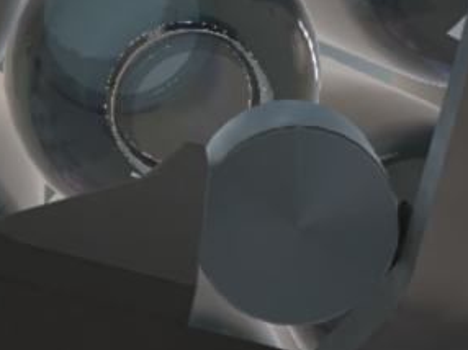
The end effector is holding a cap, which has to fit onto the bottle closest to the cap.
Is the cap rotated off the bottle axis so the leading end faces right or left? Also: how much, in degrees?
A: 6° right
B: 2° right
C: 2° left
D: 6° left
A

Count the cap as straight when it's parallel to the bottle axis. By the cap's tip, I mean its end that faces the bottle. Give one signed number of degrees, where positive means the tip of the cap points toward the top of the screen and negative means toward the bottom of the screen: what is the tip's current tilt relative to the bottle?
5

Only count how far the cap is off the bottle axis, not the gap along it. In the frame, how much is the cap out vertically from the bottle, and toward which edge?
10.1 mm, toward the bottom edge

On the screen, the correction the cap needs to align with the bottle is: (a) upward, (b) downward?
(a) upward

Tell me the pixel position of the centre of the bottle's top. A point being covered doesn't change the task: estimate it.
[197, 115]

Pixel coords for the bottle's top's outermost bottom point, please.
[197, 195]

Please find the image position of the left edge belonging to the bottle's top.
[115, 118]

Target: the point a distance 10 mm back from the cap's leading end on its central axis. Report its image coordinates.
[293, 212]

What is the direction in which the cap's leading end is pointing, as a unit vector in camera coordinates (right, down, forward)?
[-0.10, -0.13, 0.99]

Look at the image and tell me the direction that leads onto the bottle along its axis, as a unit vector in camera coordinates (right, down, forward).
[-0.20, -0.05, 0.98]

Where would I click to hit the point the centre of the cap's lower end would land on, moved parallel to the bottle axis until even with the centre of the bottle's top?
[275, 178]

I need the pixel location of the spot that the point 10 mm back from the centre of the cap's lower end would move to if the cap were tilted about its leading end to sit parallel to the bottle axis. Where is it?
[301, 206]
